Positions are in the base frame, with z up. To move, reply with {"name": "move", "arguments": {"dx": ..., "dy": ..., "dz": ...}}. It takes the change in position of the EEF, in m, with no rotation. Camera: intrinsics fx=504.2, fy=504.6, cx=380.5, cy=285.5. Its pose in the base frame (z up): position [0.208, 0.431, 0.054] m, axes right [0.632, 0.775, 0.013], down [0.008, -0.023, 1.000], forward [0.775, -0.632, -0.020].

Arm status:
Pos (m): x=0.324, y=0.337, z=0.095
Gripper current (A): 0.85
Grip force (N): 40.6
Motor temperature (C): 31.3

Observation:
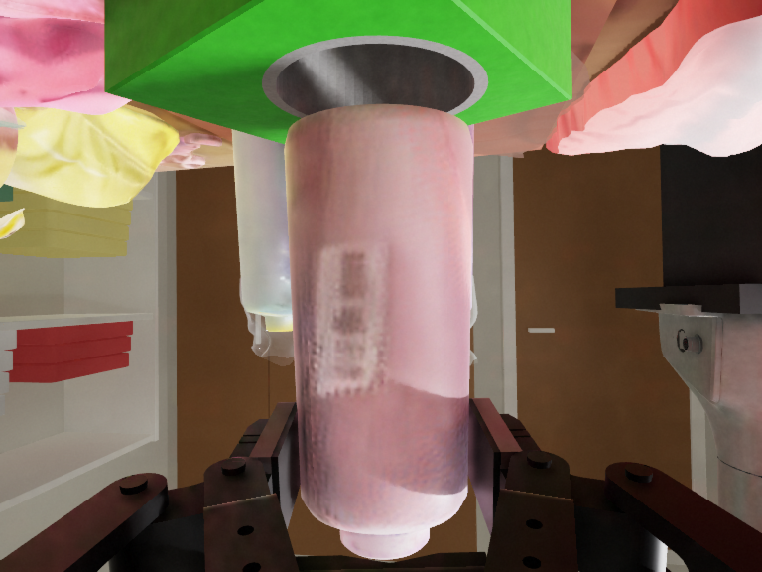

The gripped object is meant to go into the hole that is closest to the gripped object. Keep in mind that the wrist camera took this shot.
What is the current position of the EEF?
x=0.324, y=0.337, z=0.095
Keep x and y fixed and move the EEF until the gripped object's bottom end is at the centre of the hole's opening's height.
{"name": "move", "arguments": {"dx": 0.000, "dy": 0.000, "dz": -0.011}}
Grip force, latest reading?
40.6 N
